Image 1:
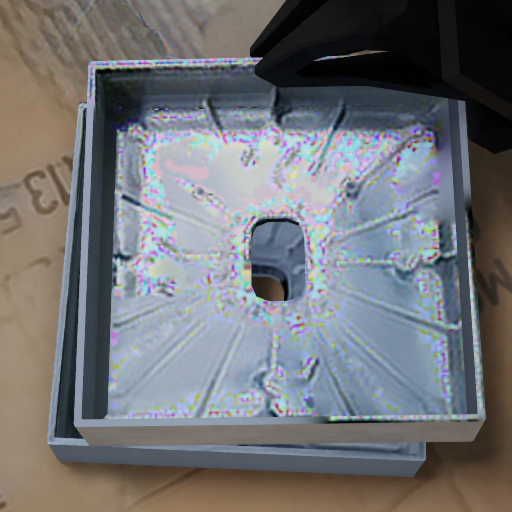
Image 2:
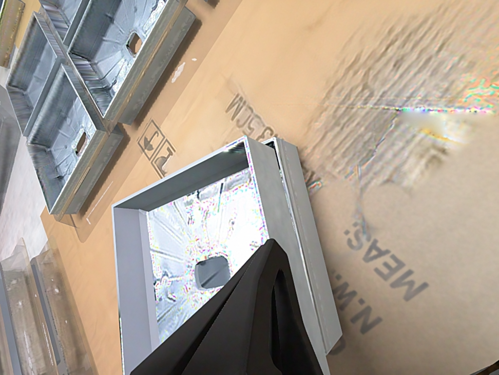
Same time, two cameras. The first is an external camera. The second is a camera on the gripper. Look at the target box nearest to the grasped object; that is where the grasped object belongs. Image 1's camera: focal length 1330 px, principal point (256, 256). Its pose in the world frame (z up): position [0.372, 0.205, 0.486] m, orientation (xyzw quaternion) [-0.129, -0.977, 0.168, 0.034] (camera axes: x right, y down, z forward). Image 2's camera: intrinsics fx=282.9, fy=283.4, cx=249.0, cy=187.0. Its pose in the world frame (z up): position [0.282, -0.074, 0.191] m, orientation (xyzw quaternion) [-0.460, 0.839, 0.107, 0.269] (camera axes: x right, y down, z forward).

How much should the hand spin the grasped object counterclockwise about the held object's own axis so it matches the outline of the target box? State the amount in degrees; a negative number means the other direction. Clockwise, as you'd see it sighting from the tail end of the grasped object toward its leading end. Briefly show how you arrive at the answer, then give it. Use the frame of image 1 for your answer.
Across its leading end, its midline runs from (95, 266) to (463, 258)
Matched to the target box, that would run from (95, 258) to (463, 267)
So it's rolled about 3° counterclockwise
So: -3

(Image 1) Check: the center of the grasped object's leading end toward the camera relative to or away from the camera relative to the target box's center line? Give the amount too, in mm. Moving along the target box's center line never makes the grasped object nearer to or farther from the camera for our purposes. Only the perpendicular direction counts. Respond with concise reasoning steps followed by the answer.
Image 1: leading end at (278, 262), target box at (244, 273)
Image 2: leading end at (214, 272), target box at (217, 254)
Let g be the gap along the axis, d the offset away from image 1's camera, and s the offset to the right in image 1
s ≈ 11.7 mm
In image 1 it looks 4.4 mm out along the axis: 0.33 g + 0.94 d - 0.04 s = 4.4
In image 2 it looks 3.8 mm out along the axis: 0.65 g - 0.76 d + 0.03 s = 3.8
Solving: g = 8.1 mm, d = 2.4 mm
So: away, 2.4 mm

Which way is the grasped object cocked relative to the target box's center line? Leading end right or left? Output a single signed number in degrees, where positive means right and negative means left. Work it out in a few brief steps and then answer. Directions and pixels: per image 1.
Leading end at (278, 262)
30 mm back along its center line: (275, 232)
If it were straight, that would be at (281, 232)
The difference has a component of 6.0 px left
At about 2.99 px/mm, that's 6.0 / 2.99 = 2.0 mm
Its tail end leans asin(2.0 / 30) = 4° that way, so its leading end points right
So: 4

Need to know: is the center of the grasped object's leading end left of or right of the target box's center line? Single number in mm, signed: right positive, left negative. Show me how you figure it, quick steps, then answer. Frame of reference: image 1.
Leading end at (278, 262), target box at (244, 273)
Gap along the axis ≈ 8.1 mm
Pushed straight on, it lands at (277, 270)
Its miss has a component of 32.2 px right
Scale that way ≈ 2.76 px/mm
Offset = 32.2 / 2.76 = 11.7 mm
So: 11.7
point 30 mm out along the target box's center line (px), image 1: (246, 244)
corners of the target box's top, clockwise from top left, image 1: (78, 100), (426, 116), (427, 462), (45, 445)
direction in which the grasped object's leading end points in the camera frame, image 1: [0.04, 0.34, 0.94]
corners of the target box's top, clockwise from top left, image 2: (148, 190), (276, 135), (328, 356), (168, 351)
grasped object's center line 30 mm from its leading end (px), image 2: (181, 278)
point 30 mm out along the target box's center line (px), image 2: (186, 260)
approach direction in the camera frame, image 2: [0.55, 0.07, 0.83]
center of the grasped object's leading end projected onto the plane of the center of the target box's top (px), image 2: (222, 270)
